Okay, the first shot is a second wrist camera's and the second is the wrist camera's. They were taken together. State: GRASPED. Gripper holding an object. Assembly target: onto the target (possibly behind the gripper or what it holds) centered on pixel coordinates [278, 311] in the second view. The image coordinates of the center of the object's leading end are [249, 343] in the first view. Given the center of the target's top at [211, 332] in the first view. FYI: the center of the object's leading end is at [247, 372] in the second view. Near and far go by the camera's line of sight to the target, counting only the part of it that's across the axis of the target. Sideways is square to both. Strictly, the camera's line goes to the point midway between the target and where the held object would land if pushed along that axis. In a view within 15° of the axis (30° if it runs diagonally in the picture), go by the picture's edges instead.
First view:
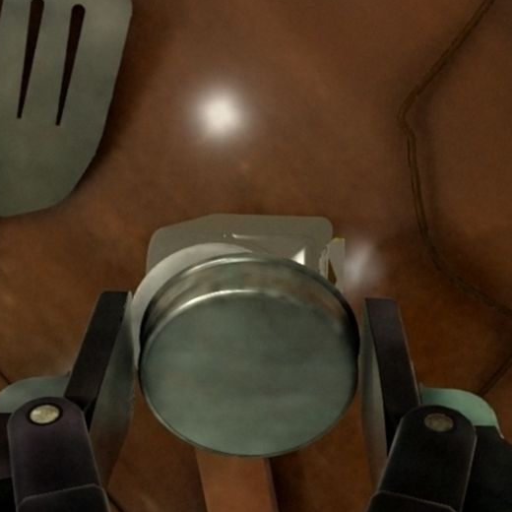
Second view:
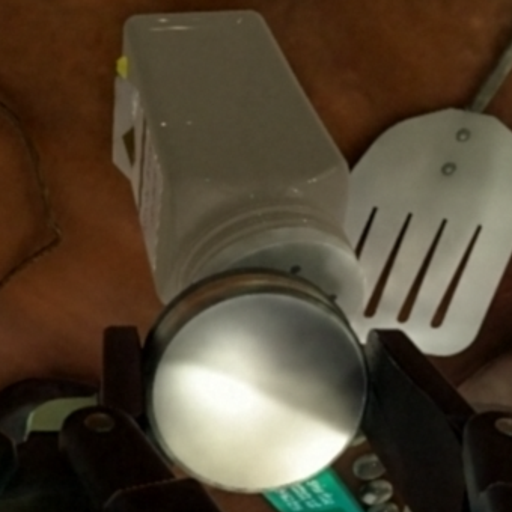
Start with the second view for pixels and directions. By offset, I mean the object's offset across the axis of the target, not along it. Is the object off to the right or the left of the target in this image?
The left
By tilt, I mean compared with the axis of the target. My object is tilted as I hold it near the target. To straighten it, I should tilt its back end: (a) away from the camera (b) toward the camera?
a
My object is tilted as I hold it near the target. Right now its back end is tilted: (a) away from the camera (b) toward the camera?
b
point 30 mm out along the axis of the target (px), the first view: [181, 360]
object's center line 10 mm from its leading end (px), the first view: [247, 375]
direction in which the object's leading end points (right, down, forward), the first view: [0.04, -0.52, 0.85]
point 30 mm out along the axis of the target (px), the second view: [323, 423]
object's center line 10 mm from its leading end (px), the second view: [256, 392]
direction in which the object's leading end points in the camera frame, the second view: [0.01, -0.27, 0.96]
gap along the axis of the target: 15.2 mm
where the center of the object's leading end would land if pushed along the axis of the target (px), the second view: [229, 318]
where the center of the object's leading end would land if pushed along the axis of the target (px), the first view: [259, 330]
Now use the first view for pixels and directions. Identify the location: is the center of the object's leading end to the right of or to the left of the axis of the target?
right
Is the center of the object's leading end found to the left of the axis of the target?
no
